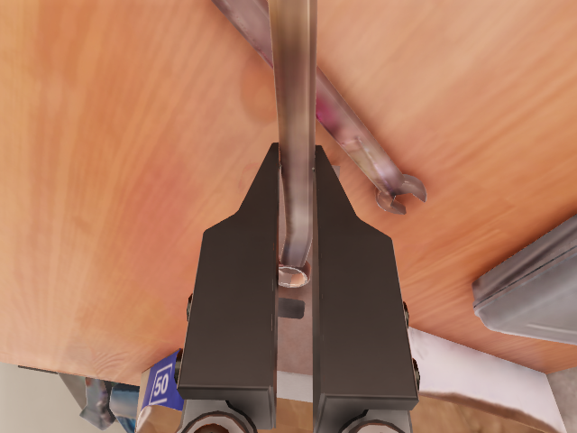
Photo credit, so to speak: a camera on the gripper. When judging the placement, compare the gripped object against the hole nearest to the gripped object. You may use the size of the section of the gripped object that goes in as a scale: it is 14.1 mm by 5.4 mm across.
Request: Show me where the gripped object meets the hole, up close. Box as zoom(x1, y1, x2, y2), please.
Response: zoom(230, 180, 390, 340)
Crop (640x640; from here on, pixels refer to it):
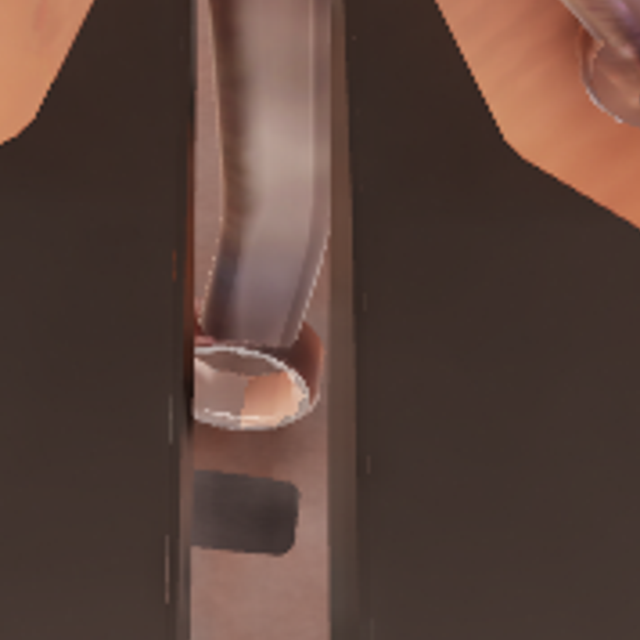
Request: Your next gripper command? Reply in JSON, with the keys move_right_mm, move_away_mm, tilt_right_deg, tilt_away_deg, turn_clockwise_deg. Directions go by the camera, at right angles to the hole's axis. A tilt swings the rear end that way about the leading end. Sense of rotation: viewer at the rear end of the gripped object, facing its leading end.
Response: {"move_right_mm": -3.5, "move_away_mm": -3.9, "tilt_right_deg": 0, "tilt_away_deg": 0, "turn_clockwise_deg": 0}
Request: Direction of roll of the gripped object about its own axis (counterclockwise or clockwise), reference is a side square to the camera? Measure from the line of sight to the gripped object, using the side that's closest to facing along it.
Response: Clockwise
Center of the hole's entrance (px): (208, 508)
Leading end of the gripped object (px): (239, 408)
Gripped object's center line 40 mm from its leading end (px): (223, 113)
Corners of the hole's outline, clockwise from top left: (127, 460), (302, 481), (292, 559), (112, 536)
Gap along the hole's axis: 10.9 mm
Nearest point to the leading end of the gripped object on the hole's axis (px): (202, 452)
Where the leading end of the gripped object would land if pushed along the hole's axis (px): (243, 466)
